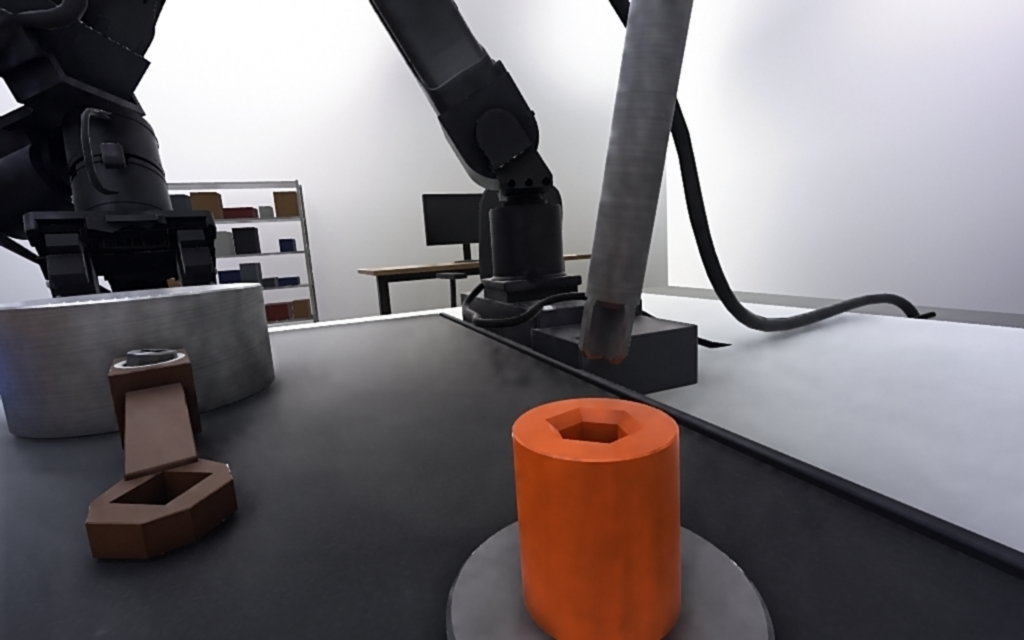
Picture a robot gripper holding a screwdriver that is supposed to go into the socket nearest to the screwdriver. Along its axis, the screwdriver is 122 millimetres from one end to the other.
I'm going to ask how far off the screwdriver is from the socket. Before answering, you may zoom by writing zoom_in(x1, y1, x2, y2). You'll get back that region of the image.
zoom_in(440, 120, 790, 470)
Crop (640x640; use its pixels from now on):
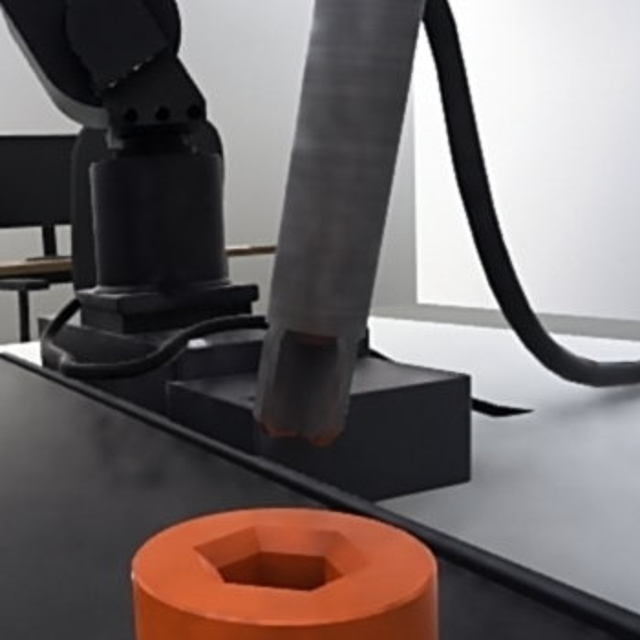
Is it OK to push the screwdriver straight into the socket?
Not yet. Tilt the screwdriver's top 11.0° left, pivoting on its leading end. Shift the screwdriver 2.1 mm left. Then slide it straight in.
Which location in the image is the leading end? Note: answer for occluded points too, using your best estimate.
(297, 433)
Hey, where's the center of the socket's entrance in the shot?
(279, 554)
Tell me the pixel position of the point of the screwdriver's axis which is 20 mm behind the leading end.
(333, 216)
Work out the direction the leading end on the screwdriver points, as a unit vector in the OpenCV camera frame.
[-0.12, 0.97, 0.20]
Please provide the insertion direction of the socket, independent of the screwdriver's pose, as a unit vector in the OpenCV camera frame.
[0.06, 0.99, 0.15]
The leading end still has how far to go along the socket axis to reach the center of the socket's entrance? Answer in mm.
11.5 mm
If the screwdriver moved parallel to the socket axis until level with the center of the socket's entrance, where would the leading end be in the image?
(301, 551)
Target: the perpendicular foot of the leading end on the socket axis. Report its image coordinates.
(274, 436)
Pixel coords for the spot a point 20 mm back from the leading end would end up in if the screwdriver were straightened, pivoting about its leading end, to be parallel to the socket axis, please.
(289, 215)
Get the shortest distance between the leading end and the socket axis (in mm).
2.2 mm
